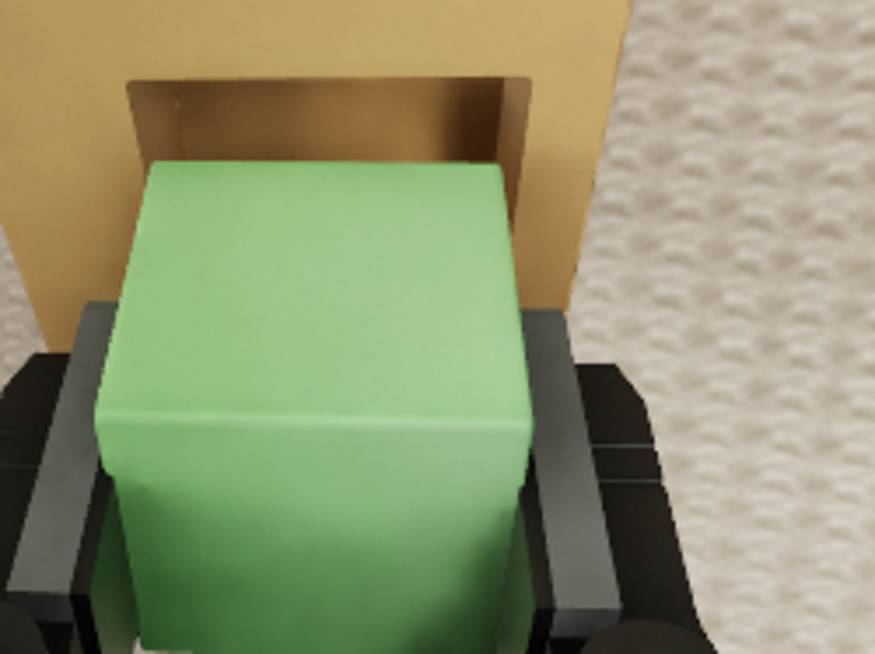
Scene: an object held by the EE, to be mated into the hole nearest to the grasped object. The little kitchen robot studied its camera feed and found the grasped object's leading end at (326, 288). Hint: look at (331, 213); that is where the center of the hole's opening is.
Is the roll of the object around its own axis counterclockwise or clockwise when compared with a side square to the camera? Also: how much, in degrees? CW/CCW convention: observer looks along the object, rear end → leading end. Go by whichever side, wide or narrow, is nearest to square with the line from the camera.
Counterclockwise, 2 degrees
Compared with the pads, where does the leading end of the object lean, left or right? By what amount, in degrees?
0 degrees
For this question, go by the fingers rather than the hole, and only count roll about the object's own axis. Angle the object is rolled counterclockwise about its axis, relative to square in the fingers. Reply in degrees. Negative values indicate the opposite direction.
1
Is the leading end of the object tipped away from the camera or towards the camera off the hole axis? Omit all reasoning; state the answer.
Away
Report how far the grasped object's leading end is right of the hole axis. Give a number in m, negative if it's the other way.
0.000
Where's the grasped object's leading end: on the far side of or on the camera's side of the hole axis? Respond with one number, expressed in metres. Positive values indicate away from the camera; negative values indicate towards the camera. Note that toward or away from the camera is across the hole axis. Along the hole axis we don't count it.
0.004
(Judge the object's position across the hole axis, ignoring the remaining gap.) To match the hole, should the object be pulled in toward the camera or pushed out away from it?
Pulled in
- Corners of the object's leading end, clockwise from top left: (150, 157), (501, 159), (475, 401), (180, 395)
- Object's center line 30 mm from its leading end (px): (316, 501)
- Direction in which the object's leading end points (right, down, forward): [0.06, -0.67, 0.74]
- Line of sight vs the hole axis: 49 degrees
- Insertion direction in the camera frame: [0.05, -0.79, 0.61]
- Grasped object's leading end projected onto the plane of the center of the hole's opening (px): (328, 237)
